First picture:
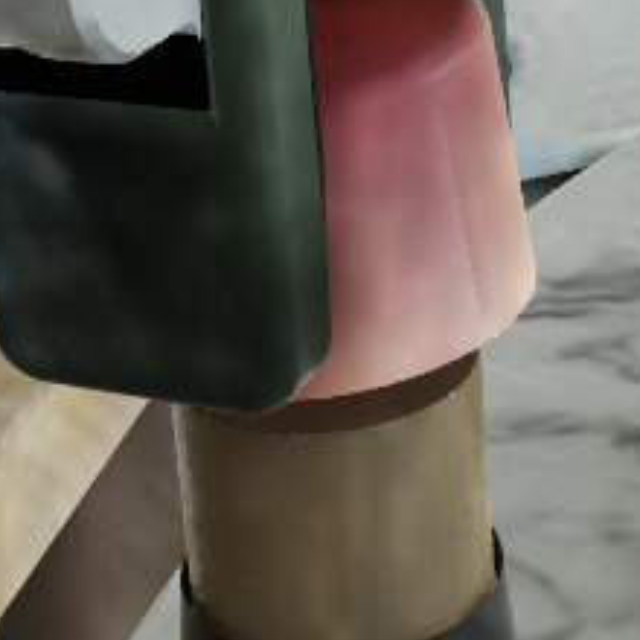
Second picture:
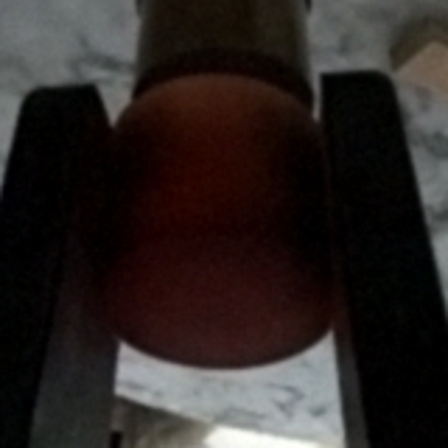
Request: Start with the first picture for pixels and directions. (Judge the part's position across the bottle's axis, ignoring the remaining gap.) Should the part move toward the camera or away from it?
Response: away
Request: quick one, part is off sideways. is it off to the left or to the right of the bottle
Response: to the right
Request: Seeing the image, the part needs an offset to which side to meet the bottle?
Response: The left
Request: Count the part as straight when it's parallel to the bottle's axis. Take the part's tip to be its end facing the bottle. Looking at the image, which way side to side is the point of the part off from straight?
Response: Right
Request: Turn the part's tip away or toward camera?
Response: away
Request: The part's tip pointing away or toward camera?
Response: toward
